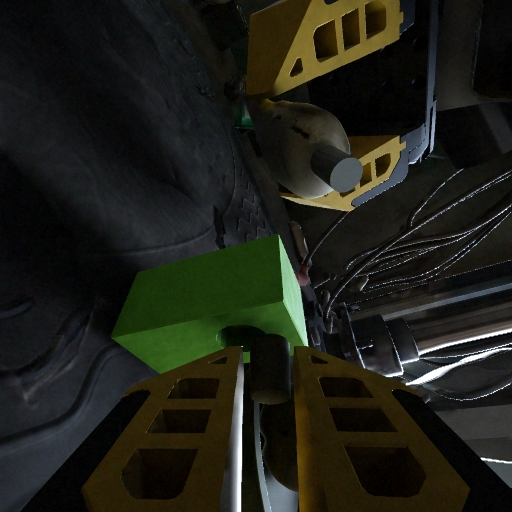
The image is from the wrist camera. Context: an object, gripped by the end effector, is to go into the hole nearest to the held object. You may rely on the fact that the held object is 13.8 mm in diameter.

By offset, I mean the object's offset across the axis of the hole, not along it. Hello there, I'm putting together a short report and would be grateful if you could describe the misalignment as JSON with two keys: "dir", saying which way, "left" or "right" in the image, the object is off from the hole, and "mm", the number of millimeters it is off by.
{"dir": "right", "mm": 9.9}

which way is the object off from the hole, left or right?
right

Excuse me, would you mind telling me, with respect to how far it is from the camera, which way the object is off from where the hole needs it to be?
Too near the camera

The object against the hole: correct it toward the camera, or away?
away
